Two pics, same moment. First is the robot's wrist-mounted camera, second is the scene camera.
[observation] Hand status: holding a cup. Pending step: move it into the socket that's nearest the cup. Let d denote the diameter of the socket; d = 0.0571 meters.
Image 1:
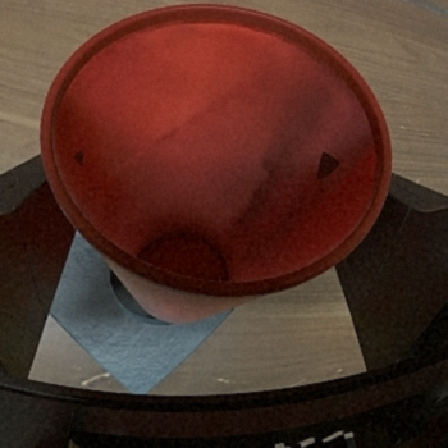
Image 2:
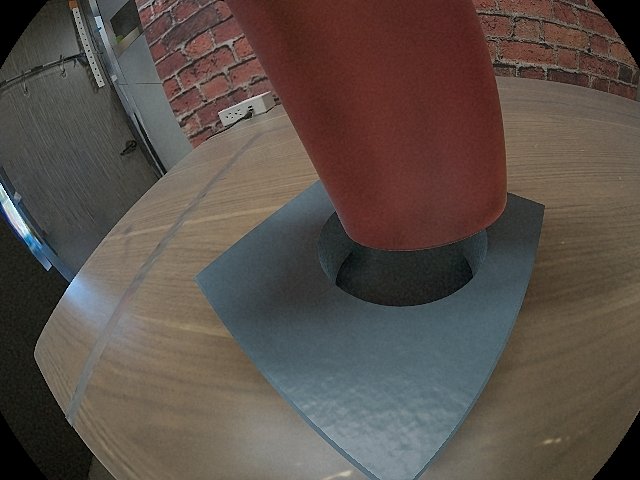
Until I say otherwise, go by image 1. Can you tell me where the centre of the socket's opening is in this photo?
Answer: (163, 275)
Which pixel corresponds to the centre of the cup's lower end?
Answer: (180, 277)
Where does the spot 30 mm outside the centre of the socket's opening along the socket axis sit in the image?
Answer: (172, 276)
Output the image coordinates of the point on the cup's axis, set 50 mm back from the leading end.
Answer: (189, 247)
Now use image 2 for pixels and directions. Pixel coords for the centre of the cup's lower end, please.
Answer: (423, 204)
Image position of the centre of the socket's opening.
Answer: (401, 230)
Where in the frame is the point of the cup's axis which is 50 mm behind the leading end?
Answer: (370, 40)
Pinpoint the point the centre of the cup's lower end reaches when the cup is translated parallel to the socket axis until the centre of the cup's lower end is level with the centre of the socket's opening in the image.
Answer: (424, 227)
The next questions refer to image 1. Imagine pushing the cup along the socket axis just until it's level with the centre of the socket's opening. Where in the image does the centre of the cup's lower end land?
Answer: (176, 276)
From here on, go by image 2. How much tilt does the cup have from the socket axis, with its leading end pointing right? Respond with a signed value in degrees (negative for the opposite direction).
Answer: 9.7
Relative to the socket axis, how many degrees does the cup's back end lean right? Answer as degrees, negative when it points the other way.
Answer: -9.7
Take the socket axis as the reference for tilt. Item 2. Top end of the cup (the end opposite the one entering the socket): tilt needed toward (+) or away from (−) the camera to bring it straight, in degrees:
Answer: 13.7°
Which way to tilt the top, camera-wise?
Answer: Toward the camera.
